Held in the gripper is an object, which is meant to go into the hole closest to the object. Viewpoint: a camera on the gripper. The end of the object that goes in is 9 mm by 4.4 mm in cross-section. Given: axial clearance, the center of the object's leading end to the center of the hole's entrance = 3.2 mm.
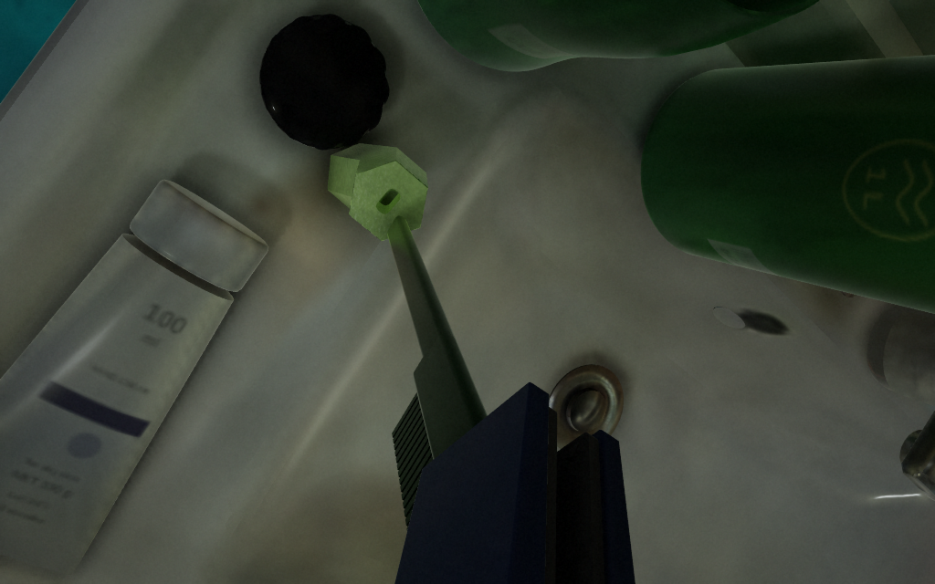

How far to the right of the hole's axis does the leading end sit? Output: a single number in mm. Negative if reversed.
+2.7
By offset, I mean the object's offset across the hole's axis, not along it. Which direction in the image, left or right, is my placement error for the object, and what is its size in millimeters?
Right, 2.7 mm
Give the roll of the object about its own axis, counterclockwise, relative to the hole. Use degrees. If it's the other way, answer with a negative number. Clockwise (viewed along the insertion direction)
+11
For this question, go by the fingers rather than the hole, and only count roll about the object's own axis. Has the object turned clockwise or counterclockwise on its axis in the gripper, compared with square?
counterclockwise
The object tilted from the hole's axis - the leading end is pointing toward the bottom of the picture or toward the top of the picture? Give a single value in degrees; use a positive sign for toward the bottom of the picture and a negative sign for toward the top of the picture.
+1
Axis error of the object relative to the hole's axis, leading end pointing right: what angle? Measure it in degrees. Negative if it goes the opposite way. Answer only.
-5
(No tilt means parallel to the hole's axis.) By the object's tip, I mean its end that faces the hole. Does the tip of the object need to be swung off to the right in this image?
Yes.
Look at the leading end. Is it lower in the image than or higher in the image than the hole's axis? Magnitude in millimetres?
8.8 mm lower
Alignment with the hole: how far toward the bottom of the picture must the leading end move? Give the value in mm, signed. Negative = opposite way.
-8.8
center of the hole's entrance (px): x=388, y=201
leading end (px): x=396, y=226
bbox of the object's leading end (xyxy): [386, 214, 405, 237]
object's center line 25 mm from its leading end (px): x=402, y=242
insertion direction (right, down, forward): [-0.07, -0.33, 0.94]
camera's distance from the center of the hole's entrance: 29.6 cm
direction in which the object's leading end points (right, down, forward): [-0.16, -0.30, 0.94]
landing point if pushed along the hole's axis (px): x=396, y=224
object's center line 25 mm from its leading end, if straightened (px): x=395, y=244
